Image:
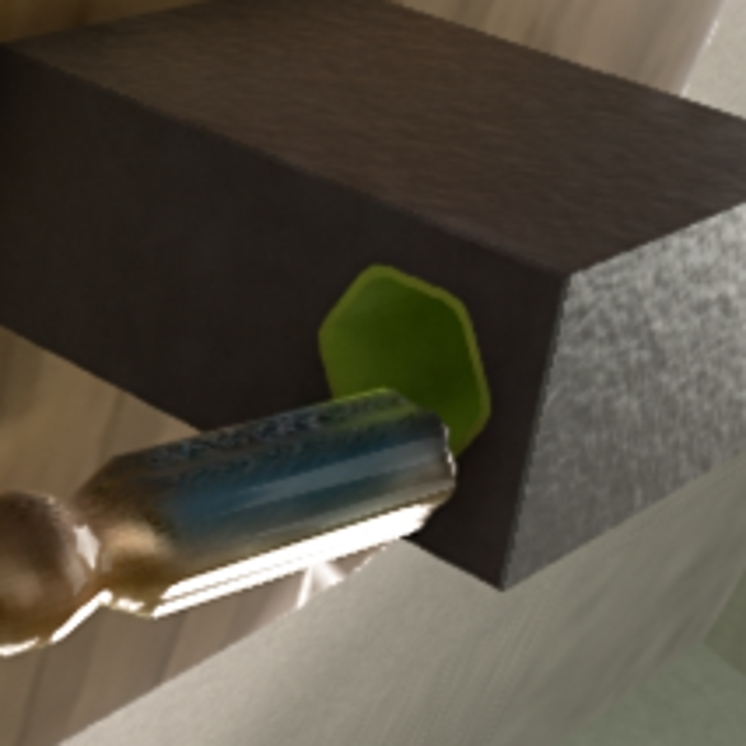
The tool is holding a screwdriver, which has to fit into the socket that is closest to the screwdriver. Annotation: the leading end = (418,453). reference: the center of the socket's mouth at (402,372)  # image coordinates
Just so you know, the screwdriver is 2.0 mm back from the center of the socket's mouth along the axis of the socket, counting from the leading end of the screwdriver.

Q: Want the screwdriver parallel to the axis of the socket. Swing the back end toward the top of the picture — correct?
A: no
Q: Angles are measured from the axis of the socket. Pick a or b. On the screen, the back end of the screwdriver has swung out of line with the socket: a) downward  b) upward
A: b
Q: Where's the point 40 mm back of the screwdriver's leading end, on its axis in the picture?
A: (111,542)
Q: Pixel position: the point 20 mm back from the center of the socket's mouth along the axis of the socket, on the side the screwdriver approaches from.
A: (266,431)
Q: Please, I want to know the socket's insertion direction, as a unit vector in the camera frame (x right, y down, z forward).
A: [0.69, -0.30, 0.66]
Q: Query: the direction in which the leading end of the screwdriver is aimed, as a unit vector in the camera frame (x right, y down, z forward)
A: [0.72, -0.19, 0.67]
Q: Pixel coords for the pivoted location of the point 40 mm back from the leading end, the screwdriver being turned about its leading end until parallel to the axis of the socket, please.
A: (125,594)
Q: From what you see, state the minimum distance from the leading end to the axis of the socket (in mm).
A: 7.8 mm
